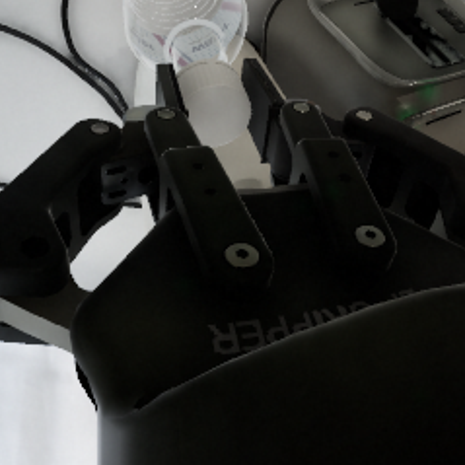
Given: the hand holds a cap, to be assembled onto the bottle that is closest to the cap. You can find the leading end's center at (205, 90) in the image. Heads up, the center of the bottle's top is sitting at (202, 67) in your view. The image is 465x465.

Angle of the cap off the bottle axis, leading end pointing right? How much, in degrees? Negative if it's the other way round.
0

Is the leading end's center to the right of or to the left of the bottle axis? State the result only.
left

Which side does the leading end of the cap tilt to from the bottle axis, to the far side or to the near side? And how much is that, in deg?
0°
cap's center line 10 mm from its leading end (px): (210, 105)
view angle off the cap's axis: 34°
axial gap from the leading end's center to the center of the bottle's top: 19.2 mm
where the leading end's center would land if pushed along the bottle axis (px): (197, 65)
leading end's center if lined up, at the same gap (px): (210, 92)
